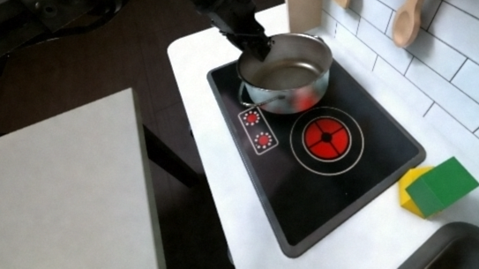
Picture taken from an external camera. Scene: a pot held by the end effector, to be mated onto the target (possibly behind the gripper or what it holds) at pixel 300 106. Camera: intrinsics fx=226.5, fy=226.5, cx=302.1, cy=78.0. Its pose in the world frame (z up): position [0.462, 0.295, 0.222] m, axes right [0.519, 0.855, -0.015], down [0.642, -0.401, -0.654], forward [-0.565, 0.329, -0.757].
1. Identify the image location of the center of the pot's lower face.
(289, 87)
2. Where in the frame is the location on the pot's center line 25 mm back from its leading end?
(286, 73)
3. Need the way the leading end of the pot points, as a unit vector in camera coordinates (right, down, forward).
[0.08, 0.74, 0.66]
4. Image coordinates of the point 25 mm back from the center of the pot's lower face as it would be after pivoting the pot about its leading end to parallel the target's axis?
(287, 75)
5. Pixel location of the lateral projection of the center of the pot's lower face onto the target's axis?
(300, 101)
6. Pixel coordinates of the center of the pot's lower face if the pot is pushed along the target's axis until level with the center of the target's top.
(289, 91)
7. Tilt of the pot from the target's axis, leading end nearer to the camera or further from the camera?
Nearer
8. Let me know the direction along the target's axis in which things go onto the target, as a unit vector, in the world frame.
[0.00, 0.00, -1.00]
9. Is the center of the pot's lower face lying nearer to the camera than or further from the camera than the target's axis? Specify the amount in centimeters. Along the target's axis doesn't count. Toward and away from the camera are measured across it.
2.64 cm further
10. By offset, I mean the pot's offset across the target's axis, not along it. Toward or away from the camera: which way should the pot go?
Toward the camera
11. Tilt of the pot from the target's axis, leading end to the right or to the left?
Right
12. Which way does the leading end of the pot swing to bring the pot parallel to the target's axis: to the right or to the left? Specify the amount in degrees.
3° left
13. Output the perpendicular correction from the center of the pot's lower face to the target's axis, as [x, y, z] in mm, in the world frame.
[30.0, 0.8, 0.0]
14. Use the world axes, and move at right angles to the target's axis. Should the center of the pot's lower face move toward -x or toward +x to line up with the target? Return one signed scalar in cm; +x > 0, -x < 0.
3.00
